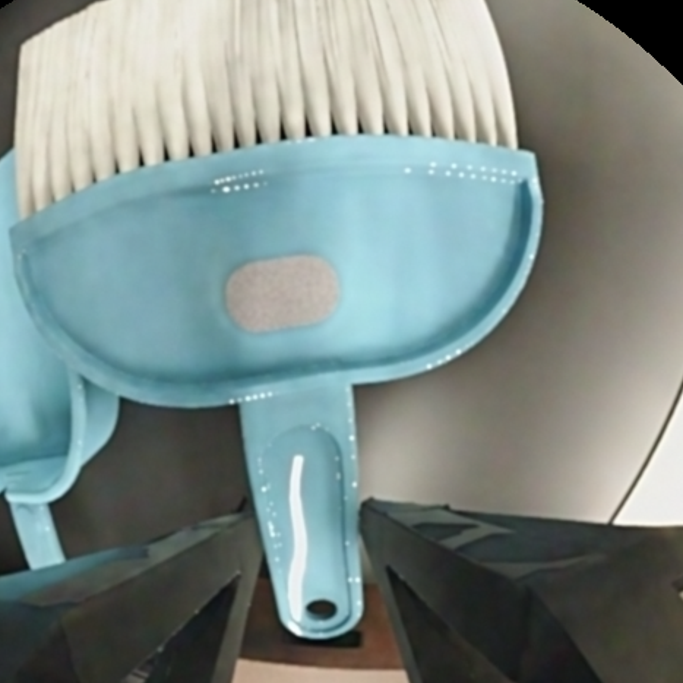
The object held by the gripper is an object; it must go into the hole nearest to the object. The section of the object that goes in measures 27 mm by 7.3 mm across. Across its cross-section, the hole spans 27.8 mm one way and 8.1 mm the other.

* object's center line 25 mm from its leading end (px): [317, 582]
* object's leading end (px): [322, 631]
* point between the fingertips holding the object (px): [309, 510]
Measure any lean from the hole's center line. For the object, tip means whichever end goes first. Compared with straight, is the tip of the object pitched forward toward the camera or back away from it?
The tip is pitched forward toward the camera.
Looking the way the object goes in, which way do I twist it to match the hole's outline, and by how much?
Clockwise, 8.6°
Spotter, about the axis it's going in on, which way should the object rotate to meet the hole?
Clockwise
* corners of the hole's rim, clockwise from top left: [287, 626], [361, 630], [360, 648], [283, 643]
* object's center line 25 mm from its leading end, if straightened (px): [319, 586]
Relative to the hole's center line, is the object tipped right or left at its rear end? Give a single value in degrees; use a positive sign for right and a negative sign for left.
-1.3
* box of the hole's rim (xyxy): [283, 626, 361, 648]
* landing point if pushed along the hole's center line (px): [323, 641]
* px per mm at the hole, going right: 2.7
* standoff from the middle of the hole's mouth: 7.0 mm
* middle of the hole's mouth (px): [322, 638]
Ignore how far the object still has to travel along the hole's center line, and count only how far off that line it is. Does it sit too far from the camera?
No.
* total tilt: 4.2°
